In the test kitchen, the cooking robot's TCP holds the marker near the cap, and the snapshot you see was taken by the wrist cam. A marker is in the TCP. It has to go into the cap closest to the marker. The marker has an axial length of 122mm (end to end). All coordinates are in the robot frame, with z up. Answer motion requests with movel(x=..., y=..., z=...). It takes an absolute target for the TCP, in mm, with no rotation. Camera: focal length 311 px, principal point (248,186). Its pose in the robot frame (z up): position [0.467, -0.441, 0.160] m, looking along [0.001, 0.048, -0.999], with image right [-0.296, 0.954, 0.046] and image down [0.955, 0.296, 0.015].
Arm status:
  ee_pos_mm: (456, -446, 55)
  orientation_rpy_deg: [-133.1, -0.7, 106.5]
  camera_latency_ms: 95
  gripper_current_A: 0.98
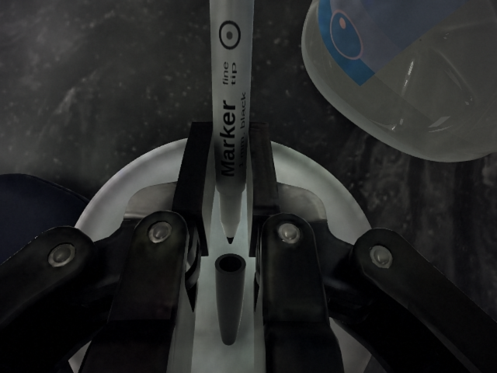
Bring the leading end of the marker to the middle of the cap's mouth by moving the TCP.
movel(x=463, y=-444, z=62)
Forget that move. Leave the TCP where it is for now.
movel(x=456, y=-446, z=55)
